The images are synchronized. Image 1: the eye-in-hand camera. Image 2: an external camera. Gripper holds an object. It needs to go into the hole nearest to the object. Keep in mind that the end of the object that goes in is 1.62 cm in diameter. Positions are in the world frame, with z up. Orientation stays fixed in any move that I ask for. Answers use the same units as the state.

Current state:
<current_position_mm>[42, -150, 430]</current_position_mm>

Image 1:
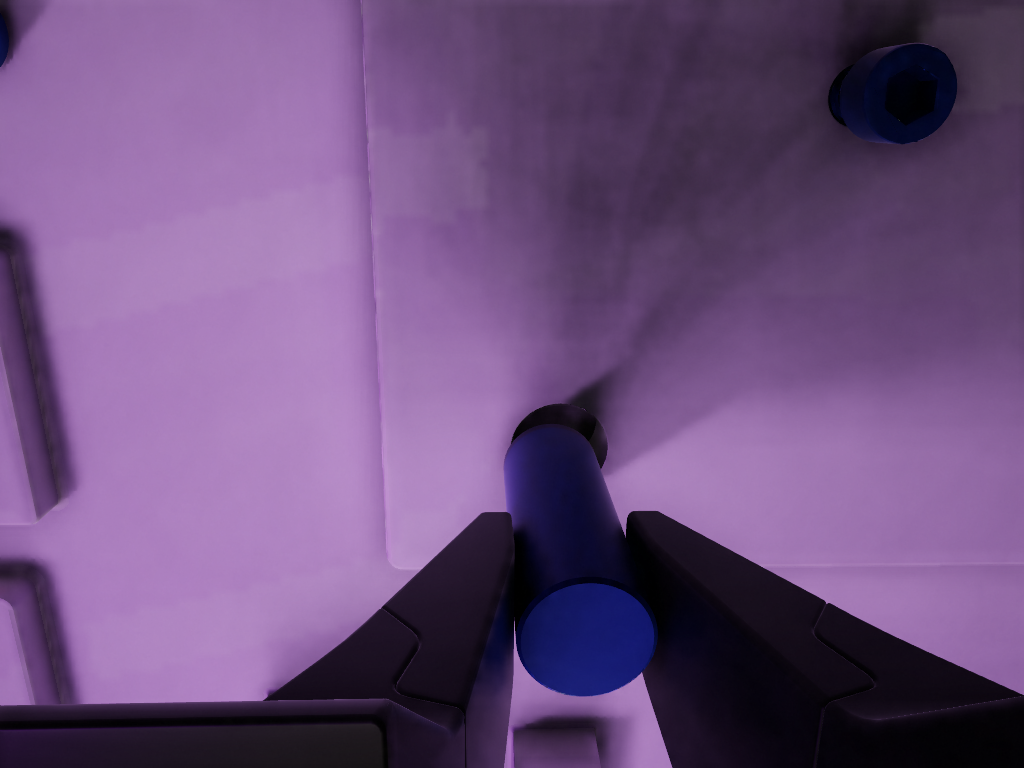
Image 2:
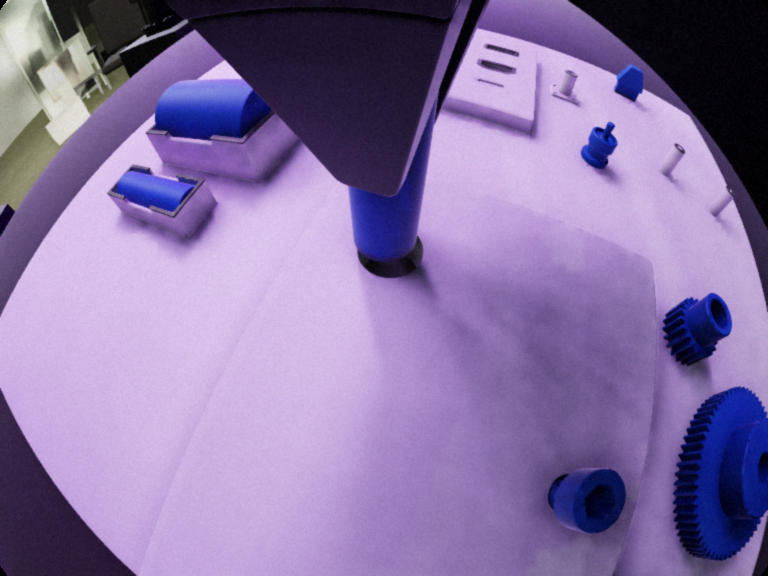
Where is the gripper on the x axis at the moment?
42 mm
